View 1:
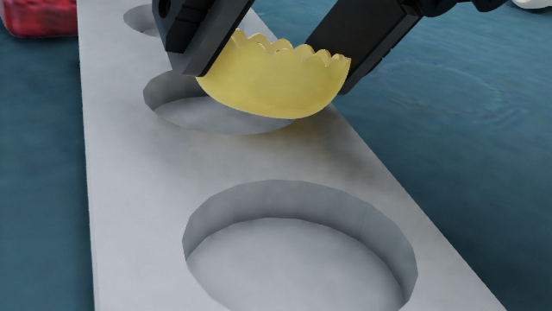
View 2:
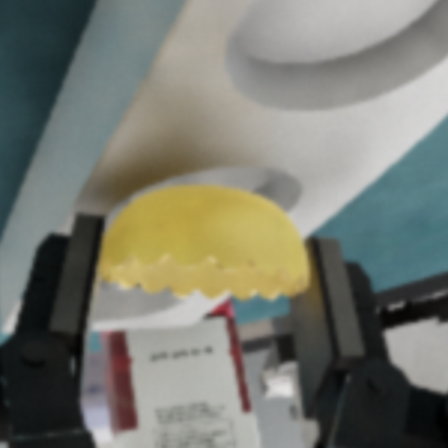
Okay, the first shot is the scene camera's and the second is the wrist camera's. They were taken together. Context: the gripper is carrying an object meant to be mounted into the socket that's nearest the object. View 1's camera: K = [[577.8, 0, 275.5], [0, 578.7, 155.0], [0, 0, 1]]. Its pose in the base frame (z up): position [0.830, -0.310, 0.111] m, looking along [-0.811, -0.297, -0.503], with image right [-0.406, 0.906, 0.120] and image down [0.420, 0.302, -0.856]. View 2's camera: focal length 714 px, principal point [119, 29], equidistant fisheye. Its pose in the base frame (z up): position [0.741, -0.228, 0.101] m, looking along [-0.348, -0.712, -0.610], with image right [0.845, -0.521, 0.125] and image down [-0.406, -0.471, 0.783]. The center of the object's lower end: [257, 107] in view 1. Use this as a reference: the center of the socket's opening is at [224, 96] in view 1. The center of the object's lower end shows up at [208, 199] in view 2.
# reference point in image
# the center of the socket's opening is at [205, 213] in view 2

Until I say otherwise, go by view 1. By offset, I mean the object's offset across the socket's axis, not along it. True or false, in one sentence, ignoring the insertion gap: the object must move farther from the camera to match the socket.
True, it must move farther from the camera.
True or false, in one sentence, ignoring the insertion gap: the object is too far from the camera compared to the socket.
False, it is not too far from the camera.
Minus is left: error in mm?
10.4 mm
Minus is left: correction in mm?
-10.4 mm
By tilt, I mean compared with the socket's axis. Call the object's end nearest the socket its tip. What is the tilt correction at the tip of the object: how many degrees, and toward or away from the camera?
15° away from the camera
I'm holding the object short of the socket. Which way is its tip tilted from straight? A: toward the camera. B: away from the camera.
A
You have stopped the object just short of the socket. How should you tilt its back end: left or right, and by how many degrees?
Left, 6°
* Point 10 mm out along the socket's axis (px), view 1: [226, 66]
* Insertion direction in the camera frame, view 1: [-0.12, 0.86, 0.50]
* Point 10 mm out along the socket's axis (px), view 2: [212, 249]
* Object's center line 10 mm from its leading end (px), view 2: [205, 242]
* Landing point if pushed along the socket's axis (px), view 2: [206, 186]
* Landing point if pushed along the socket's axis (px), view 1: [256, 118]
